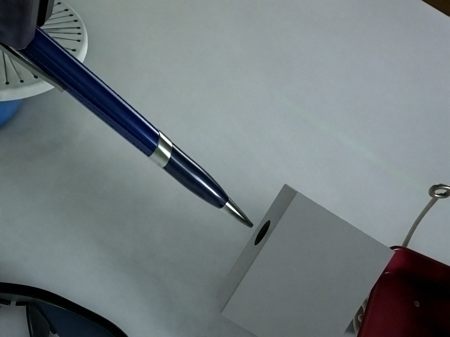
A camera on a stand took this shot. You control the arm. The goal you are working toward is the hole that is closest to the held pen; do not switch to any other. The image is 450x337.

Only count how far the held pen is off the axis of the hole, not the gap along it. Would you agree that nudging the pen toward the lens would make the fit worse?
No
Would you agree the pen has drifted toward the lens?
No
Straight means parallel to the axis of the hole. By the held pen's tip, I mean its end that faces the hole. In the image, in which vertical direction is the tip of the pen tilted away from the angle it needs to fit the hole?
Down
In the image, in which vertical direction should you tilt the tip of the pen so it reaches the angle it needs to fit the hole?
Up
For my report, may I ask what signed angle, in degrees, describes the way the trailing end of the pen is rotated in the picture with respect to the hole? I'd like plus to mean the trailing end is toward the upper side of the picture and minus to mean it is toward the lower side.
+8°
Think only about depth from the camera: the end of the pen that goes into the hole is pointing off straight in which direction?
Away from the camera
